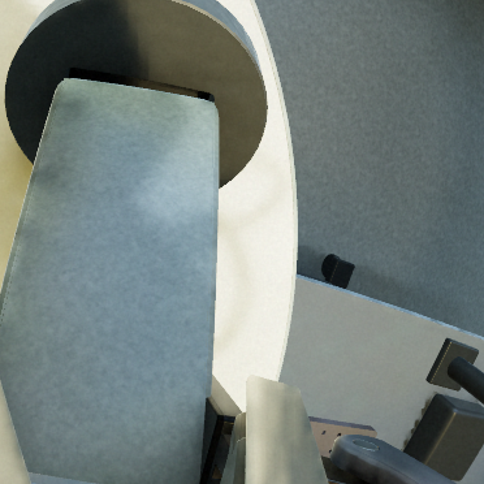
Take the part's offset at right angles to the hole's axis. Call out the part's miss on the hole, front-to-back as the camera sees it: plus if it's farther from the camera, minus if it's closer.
-7.8 mm
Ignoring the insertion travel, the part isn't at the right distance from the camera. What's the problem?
It's too close to the camera.
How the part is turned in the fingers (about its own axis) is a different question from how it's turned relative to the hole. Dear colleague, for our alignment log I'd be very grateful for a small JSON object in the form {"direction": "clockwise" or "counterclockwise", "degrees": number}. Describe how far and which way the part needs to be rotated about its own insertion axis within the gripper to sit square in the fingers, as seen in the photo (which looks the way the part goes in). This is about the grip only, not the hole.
{"direction": "clockwise", "degrees": 3}
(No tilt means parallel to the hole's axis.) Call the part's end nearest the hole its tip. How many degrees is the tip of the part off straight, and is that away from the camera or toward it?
8°, toward the camera
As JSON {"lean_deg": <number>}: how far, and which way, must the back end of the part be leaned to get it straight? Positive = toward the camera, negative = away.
{"lean_deg": 8}
